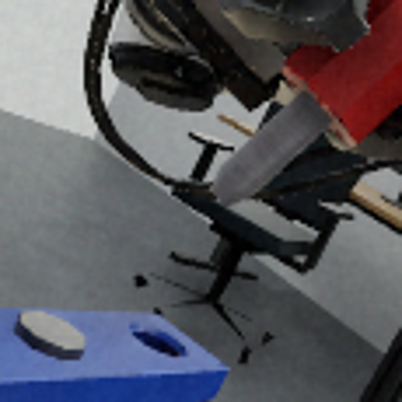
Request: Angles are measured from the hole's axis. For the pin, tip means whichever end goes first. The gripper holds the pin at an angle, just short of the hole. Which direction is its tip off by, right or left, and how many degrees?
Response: Left, 21 degrees

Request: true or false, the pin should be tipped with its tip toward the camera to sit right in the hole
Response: false

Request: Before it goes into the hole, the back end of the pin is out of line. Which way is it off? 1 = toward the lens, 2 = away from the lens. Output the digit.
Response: 2

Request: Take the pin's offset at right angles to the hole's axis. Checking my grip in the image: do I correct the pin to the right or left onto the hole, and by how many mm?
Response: Right, 2 mm

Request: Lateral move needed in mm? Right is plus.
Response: 2 mm

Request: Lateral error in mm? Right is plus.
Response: -2 mm

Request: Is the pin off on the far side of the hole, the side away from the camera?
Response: Yes

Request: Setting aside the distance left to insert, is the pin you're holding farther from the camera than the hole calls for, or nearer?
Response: Farther
